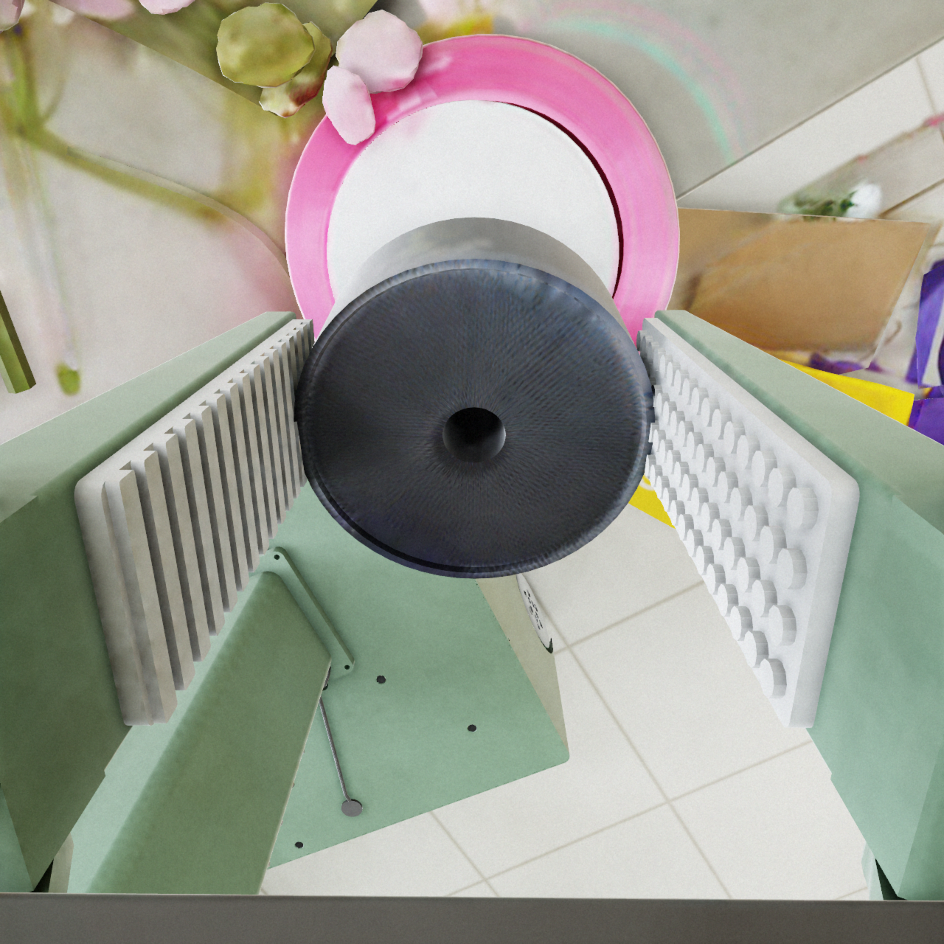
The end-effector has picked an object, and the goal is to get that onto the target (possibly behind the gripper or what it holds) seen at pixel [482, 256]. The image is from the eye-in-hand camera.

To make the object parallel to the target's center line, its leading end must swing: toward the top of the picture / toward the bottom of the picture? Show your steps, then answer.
Leading end at [474, 373]
20 mm back along its center line: [474, 428]
If it were straight, that would be at [474, 407]
The difference has a component of 22.4 px toward the bottom of the picture
At about 6.63 px/mm, that's 22.4 / 6.63 = 3.4 mm
Its tail end leans asin(3.4 / 20) = 10° that way, so its leading end points toward the top of the picture
Final answer: down
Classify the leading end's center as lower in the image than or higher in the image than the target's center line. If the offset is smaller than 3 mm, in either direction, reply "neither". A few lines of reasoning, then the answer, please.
Leading end at [474, 373], target at [482, 256]
Gap along the axis ≈ 33.0 mm
Pushed straight on, it lands at [475, 335]
Its miss has a component of 78.8 px toward the bottom of the picture
Scale that way ≈ 4.95 px/mm
Offset = 78.8 / 4.95 = 15.9 mm
Final answer: lower
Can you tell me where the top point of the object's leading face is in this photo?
[474, 217]
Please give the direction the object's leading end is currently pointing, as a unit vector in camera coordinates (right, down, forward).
[0.01, -0.52, 0.86]
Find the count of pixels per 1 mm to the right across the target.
5.0
